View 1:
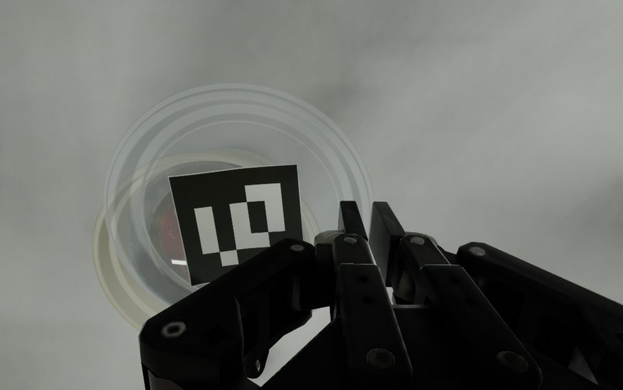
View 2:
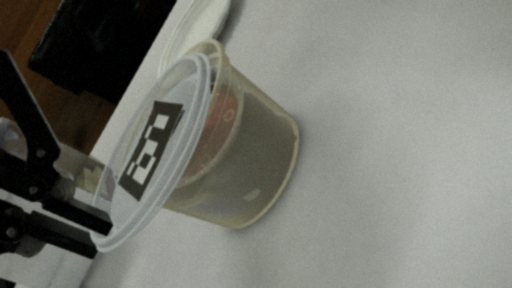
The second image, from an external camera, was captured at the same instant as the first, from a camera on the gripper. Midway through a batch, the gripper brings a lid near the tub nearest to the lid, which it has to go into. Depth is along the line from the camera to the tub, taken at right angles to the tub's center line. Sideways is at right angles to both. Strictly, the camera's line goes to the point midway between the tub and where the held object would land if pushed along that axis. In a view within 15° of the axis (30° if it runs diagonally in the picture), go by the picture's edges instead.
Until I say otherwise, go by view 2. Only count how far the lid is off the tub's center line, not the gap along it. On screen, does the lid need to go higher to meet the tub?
Yes
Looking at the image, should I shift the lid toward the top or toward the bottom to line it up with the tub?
Shift it toward the top of the image.
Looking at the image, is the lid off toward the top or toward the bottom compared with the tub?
It's off toward the bottom of the image.
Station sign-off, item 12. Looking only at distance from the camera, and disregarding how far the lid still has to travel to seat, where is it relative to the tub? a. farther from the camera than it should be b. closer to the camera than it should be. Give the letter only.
b
